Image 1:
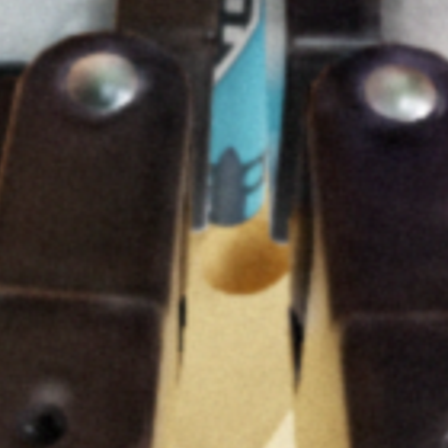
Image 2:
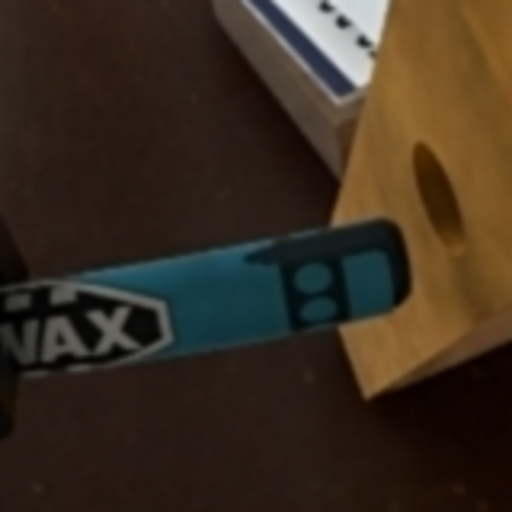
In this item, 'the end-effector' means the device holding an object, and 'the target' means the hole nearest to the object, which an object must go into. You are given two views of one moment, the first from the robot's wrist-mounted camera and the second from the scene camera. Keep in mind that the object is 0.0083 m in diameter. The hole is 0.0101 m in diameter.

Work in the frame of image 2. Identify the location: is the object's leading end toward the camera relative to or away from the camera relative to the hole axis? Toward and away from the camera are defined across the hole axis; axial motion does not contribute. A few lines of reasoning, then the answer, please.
Image 2: leading end at (409, 257), hole at (437, 198)
Image 1: leading end at (223, 207), hole at (244, 256)
Let g be the gap along the axis, d the offset away from image 2's camera, and s the offset downward in image 2
s ≈ 3.6 mm
In image 2 it looks 3.9 mm out along the axis: 0.96 g + 0.28 d - 0.01 s = 3.9
In image 1 it looks -1.0 mm across the axis (right is positive): 0.77 d - 0.63 s = -1.0
Solving: g = 3.6 mm, d = 1.6 mm
So: away

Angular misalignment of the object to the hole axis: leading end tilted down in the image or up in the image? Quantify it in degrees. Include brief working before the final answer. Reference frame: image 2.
Leading end at (409, 257)
30 mm back along its center line: (61, 322)
If it were straight, that would be at (66, 377)
The difference has a component of 54.0 px up in the image
At about 11.65 px/mm, that's 54.0 / 11.65 = 4.6 mm
Its back end leans asin(4.6 / 30) = 9° that way, so its leading end points down in the image
So: down, 9°

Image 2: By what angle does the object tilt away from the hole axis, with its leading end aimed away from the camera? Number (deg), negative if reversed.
-6
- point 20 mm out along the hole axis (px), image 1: (215, 121)
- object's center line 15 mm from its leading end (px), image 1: (229, 107)
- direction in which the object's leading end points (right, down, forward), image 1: [-0.01, 0.72, 0.69]
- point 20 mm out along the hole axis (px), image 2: (210, 284)
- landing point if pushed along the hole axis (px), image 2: (447, 241)
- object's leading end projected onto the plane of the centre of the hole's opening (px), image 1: (229, 230)

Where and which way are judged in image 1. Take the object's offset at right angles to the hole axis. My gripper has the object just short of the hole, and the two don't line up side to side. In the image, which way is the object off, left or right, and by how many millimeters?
Left, 1.0 mm

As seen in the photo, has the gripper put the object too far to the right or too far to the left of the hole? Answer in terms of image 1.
It has put it too far to the left.
